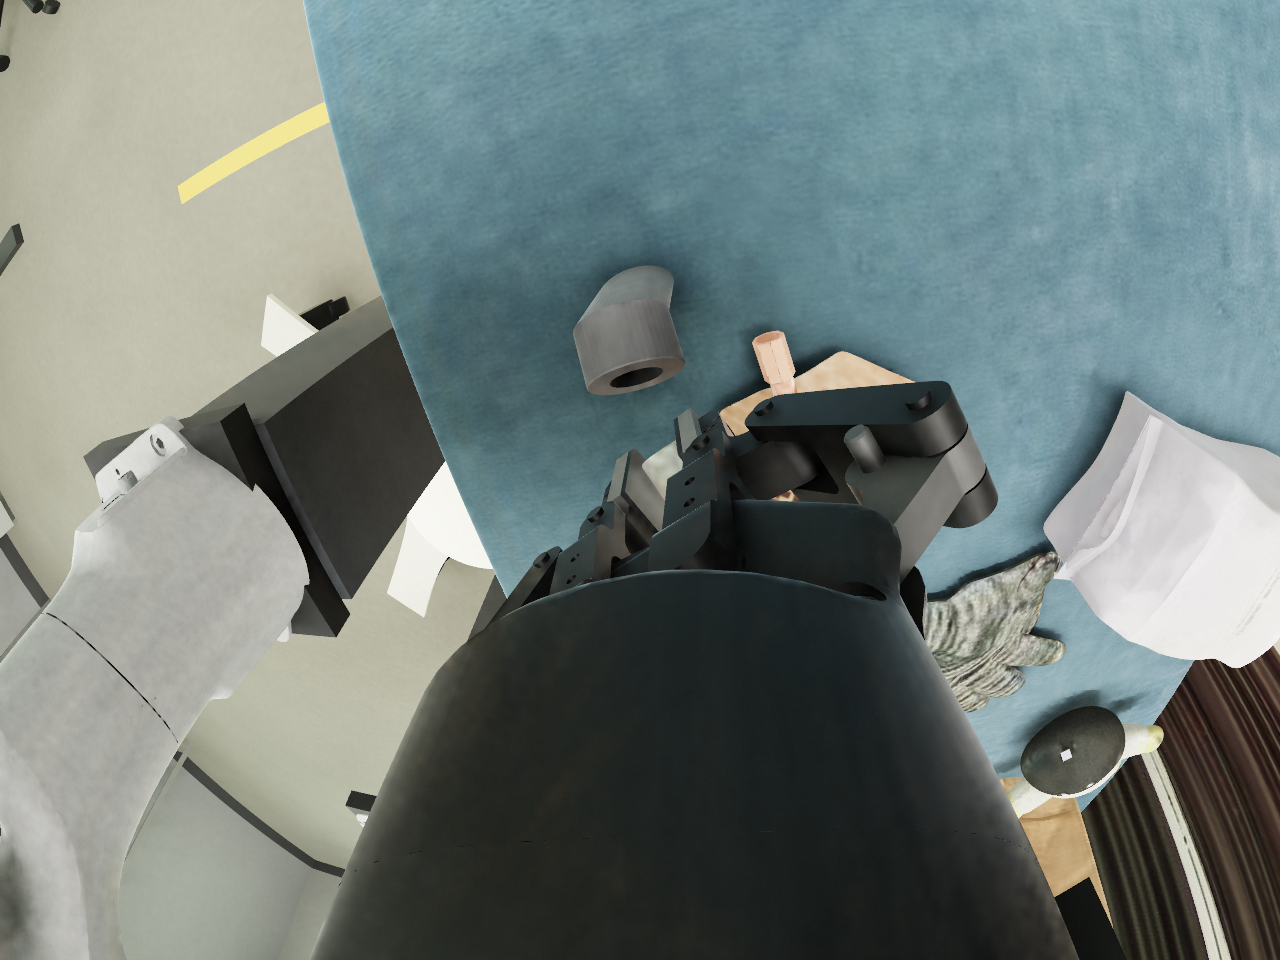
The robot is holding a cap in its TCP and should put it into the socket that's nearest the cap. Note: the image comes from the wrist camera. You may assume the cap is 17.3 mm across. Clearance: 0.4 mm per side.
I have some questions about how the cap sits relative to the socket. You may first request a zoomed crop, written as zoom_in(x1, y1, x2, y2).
zoom_in(550, 300, 750, 500)
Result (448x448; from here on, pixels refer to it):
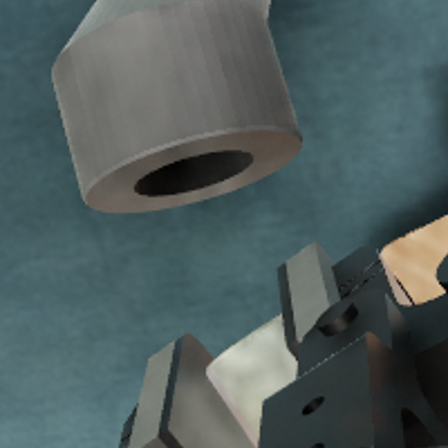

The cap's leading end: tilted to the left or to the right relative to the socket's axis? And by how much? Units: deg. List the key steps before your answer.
Leading end at (253, 336)
10 mm back along its center line: (291, 393)
If it were straight, that would be at (271, 403)
The difference has a component of 22.1 px to the right
At about 6.97 px/mm, that's 22.1 / 6.97 = 3.2 mm
Its rear end leans asin(3.2 / 10) = 19° that way, so its leading end points to the left
Answer: left, 19°

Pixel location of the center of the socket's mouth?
(194, 174)

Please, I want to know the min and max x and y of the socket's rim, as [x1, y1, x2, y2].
[133, 150, 254, 196]

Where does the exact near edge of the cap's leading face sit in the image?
(253, 330)

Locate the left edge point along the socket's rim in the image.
(133, 190)

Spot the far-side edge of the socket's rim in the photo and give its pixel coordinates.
(198, 189)

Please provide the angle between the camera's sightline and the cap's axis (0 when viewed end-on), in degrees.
86°

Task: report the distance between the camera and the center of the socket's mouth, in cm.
18.6 cm

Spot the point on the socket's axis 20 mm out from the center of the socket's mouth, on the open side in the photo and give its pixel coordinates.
(229, 302)

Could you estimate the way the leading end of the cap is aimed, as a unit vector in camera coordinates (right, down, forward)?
[-0.55, -0.83, 0.05]

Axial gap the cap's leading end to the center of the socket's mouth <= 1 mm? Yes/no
no

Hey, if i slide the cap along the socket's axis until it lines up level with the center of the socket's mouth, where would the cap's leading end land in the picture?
(207, 170)

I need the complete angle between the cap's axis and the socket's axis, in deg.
19°
